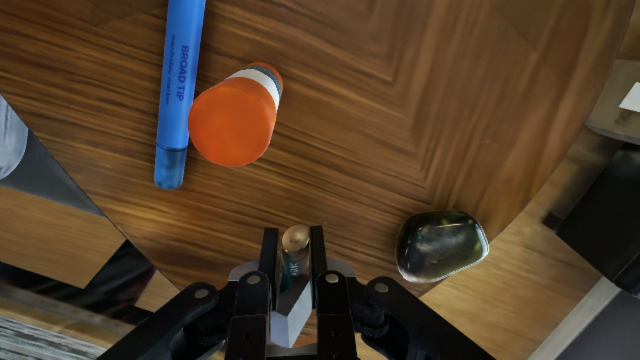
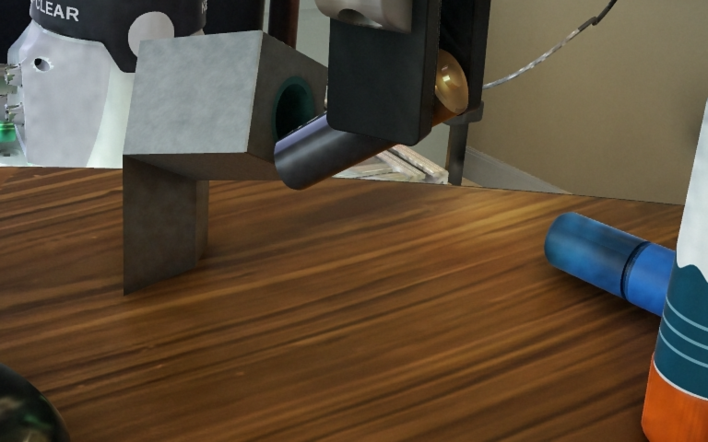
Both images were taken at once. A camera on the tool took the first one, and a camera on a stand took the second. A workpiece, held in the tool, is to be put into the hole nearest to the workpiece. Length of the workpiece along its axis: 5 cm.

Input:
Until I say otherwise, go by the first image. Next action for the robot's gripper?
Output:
Swing the workpiece's tail end 22.8° away from the viewer, pivoting on its leading end. Move the workpiece 11.3 mm to the left and 8.2 mm toward the viewer. Then guide it straight in.
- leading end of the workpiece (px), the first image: [296, 265]
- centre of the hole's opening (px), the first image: [278, 283]
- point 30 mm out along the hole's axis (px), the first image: [275, 250]
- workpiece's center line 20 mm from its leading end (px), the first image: [295, 255]
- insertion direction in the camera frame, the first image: [-0.02, 0.79, 0.62]
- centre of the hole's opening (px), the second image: [293, 116]
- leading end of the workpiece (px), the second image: [291, 164]
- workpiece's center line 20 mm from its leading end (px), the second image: [353, 130]
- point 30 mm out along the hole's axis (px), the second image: [400, 112]
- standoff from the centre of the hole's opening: 5.2 mm
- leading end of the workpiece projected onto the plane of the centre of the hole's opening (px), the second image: [273, 164]
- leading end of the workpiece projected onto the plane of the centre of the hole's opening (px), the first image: [296, 270]
